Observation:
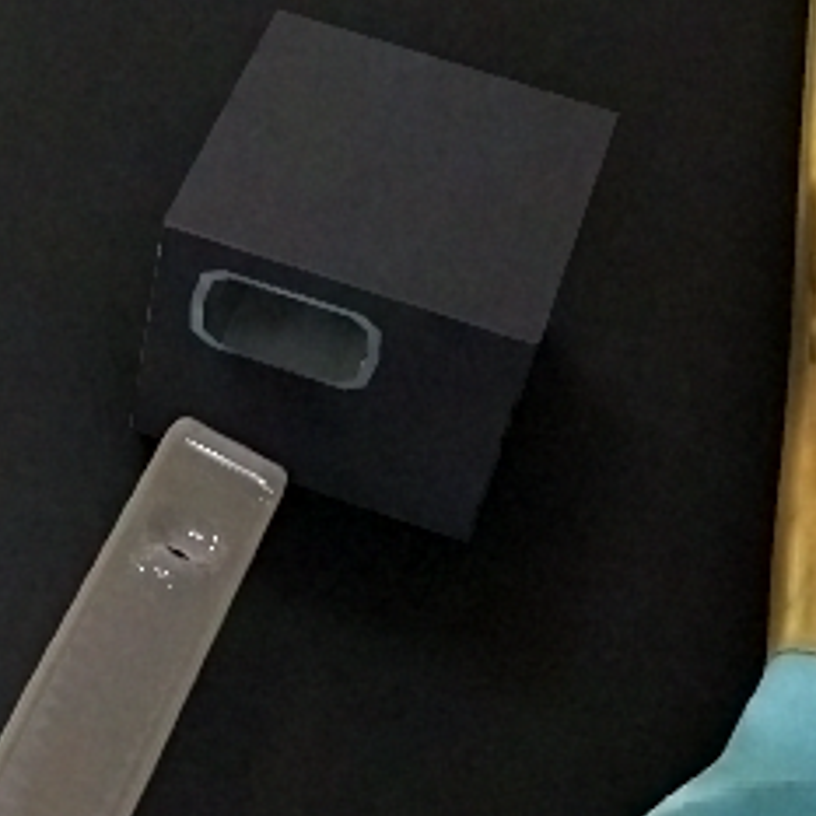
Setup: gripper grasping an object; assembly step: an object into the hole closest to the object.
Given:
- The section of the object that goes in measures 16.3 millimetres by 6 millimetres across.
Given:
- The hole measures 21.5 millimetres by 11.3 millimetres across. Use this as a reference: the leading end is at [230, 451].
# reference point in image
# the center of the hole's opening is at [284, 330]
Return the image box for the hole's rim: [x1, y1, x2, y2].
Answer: [203, 279, 367, 380]
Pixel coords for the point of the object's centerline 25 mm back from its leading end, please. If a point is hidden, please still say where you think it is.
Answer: [163, 579]
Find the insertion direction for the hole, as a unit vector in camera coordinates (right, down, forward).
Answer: [0.34, -0.70, 0.63]
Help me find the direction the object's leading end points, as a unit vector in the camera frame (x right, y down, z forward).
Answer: [0.35, -0.62, 0.70]
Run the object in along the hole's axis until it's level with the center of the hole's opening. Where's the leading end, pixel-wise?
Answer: [271, 361]
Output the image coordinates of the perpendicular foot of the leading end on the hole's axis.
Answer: [242, 421]
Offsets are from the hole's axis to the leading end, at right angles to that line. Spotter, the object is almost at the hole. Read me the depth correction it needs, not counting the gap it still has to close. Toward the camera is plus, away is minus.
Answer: +5.7 mm
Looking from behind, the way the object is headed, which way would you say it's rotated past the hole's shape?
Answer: Clockwise.
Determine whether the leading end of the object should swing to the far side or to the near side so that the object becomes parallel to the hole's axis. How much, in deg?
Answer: near side, 6 deg
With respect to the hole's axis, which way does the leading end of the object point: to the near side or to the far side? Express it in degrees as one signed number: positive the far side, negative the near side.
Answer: 6
